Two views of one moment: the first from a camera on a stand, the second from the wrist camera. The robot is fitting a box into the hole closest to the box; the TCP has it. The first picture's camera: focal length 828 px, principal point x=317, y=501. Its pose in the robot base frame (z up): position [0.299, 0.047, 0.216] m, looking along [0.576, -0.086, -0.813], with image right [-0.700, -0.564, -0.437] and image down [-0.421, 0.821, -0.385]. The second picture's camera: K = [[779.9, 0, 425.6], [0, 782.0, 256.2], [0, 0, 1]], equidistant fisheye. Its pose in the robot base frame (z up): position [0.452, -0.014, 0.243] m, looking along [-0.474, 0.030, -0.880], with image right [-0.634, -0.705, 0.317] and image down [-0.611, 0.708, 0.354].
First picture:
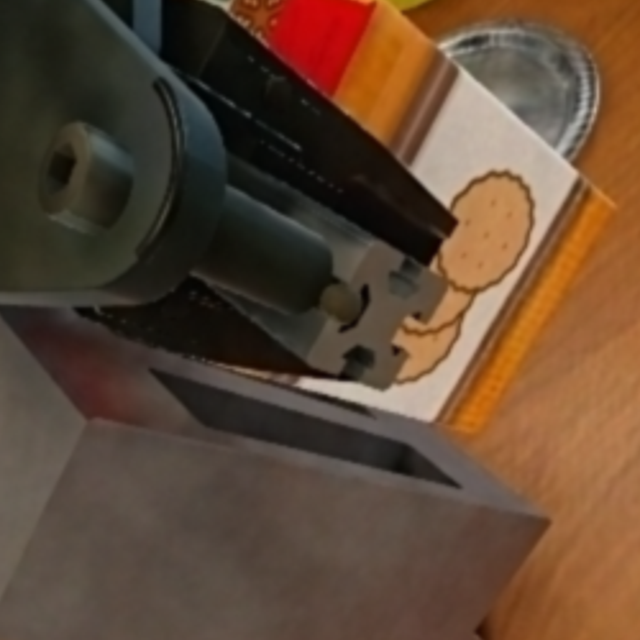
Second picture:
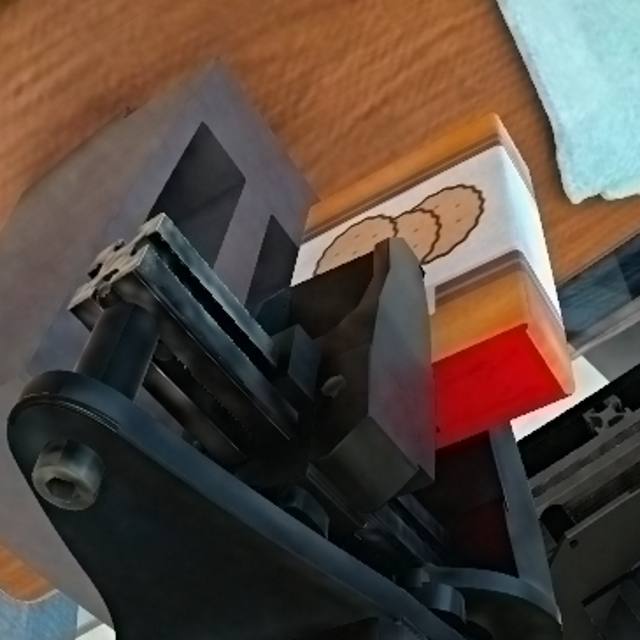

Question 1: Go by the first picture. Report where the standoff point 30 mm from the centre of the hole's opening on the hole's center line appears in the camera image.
x=418, y=288
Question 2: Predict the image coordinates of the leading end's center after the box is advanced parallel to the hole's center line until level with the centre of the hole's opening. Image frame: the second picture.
x=268, y=349
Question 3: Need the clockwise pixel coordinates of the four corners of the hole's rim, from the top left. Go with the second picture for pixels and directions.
x=271, y=212, x=312, y=266, x=275, y=490, x=211, y=427
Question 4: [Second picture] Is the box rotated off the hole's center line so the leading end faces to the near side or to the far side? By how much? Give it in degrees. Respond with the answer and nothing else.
Far side, 2°
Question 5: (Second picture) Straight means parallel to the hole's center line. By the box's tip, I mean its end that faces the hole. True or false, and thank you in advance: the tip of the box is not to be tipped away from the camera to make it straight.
True
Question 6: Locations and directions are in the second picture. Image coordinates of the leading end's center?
x=309, y=330
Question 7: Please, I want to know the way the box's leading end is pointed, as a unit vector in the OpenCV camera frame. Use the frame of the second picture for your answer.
[-0.87, 0.41, 0.28]
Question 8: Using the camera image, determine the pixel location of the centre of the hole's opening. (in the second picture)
x=271, y=331
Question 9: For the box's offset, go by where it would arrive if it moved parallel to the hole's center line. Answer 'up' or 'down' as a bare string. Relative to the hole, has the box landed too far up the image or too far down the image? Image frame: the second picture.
down
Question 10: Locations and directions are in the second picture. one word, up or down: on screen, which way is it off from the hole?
down
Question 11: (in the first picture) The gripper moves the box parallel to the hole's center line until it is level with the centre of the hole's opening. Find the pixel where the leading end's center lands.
x=309, y=432
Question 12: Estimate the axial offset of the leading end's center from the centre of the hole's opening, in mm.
10 mm
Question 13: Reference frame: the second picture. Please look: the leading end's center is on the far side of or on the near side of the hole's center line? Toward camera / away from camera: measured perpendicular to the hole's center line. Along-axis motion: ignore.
Near side
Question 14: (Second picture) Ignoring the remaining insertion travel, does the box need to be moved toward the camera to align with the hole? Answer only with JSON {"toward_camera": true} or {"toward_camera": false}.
{"toward_camera": false}
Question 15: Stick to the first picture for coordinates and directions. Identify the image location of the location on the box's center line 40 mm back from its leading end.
x=460, y=158
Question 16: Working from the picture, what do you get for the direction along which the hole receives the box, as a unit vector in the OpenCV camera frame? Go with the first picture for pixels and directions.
[-0.50, 0.81, 0.30]
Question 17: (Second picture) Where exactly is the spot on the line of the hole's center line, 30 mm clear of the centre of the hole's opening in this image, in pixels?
x=396, y=269
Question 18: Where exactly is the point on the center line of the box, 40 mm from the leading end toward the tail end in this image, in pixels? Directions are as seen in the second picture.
x=491, y=244
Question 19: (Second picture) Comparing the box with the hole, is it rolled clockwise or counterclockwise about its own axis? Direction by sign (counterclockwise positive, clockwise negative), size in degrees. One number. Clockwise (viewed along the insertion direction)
0
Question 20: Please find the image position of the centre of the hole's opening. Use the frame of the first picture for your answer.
x=329, y=437
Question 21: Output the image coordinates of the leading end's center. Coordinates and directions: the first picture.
x=338, y=383
